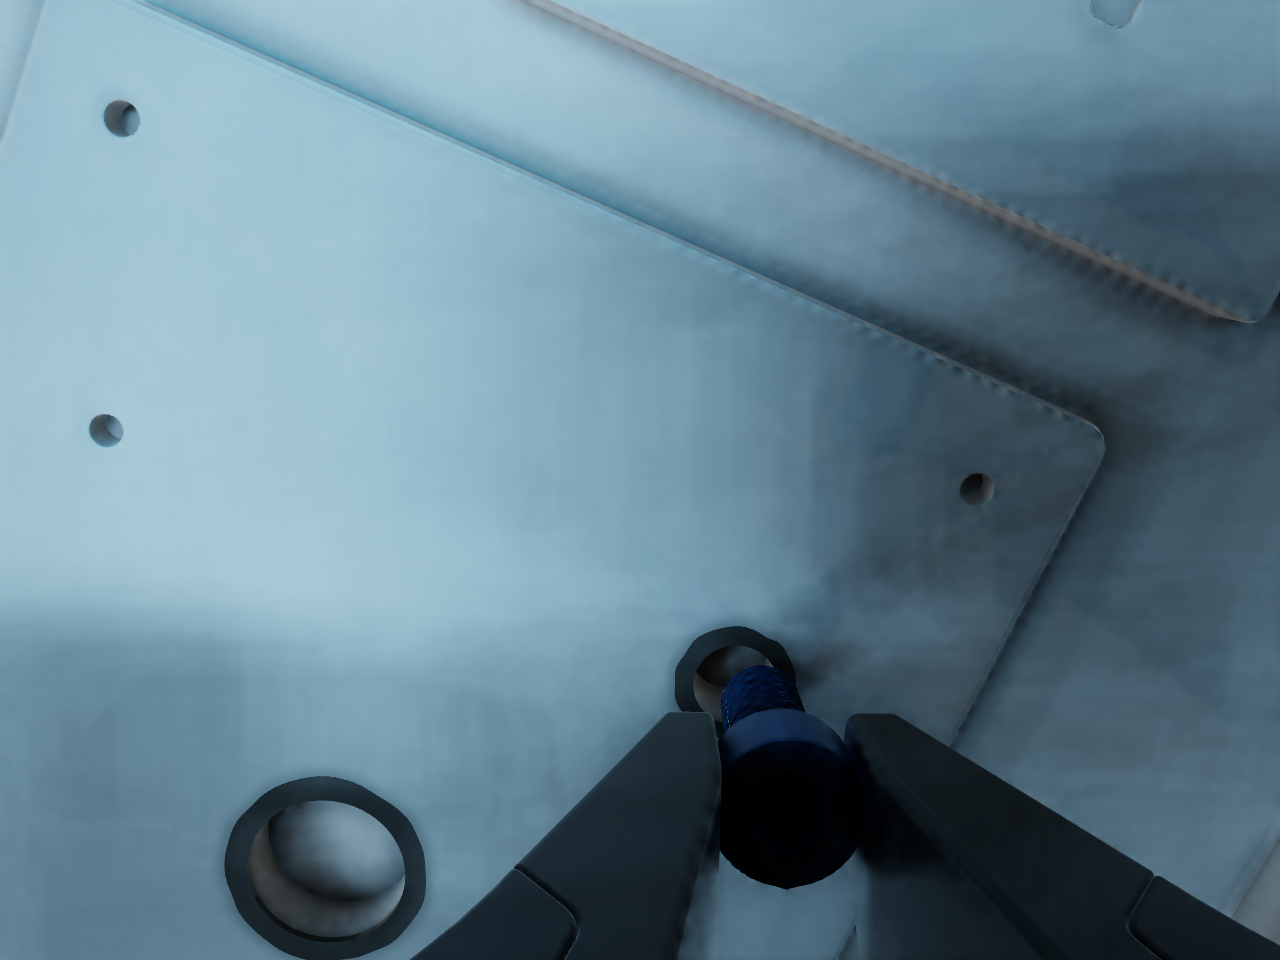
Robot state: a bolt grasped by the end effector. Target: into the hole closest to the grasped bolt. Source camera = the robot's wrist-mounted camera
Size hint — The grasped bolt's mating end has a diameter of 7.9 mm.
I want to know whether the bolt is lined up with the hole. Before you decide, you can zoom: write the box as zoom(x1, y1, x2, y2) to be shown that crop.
zoom(620, 560, 950, 890)
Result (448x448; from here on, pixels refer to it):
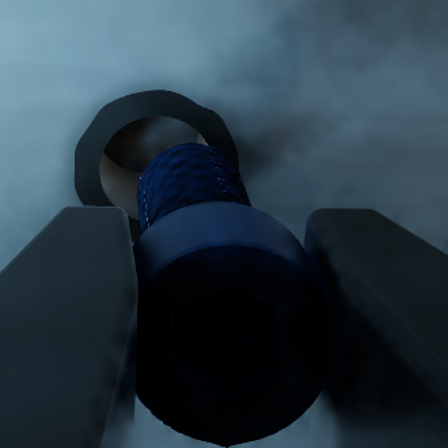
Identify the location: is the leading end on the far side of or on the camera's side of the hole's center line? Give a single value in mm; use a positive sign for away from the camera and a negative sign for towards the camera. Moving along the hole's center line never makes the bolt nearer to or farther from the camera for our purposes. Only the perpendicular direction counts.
-0.1
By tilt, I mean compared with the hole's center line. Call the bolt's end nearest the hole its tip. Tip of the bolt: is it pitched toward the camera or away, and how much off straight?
Away, 5°
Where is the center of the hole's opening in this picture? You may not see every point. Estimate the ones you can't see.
(156, 169)
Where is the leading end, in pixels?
(189, 192)
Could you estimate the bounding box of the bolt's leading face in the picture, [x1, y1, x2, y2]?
[136, 140, 243, 244]
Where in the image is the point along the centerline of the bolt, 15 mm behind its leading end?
(208, 266)
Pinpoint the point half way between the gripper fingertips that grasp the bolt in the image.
(193, 288)
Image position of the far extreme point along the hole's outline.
(168, 221)
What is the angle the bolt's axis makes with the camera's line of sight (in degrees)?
19
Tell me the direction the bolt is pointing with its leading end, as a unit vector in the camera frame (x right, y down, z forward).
[0.01, -0.14, 0.99]
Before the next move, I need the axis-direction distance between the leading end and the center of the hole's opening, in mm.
5.7
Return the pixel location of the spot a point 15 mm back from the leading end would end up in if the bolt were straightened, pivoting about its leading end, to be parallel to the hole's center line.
(212, 285)
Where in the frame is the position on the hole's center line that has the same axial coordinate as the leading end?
(162, 200)
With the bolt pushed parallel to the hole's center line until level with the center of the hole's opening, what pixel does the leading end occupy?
(182, 162)
